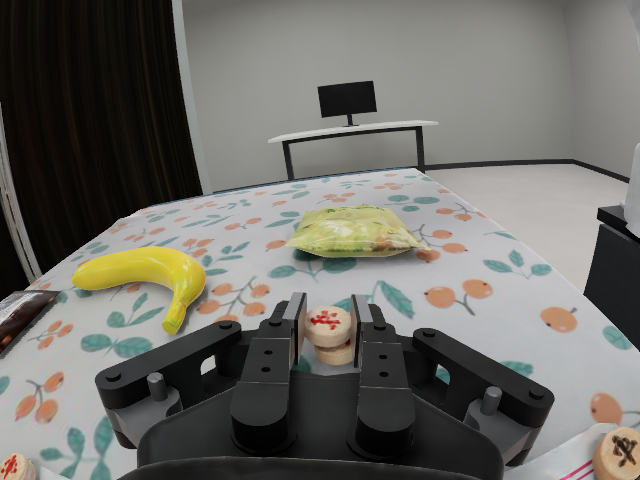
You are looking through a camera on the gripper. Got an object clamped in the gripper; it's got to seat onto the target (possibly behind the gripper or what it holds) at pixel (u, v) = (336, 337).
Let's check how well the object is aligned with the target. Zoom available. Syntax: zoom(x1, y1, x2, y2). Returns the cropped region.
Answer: zoom(240, 280, 350, 390)
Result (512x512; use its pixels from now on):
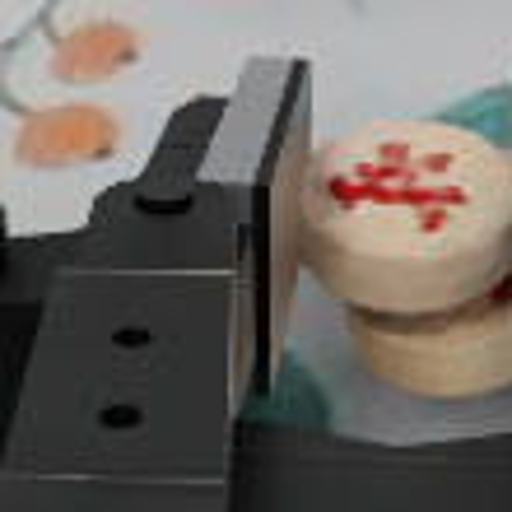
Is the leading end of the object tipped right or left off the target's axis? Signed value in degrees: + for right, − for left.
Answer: -9
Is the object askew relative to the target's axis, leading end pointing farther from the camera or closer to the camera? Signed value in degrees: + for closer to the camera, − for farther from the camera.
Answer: -1
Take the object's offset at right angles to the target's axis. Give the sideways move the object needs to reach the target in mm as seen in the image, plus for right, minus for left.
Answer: +4.3 mm
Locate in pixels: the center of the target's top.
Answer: (450, 268)
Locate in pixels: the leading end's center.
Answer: (407, 246)
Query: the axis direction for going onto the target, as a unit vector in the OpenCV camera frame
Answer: [0.14, 0.91, 0.38]
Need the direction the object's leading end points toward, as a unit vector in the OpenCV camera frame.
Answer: [-0.01, 0.92, 0.39]
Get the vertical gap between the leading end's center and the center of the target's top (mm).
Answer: 4.1
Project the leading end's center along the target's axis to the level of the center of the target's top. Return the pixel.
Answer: (411, 273)
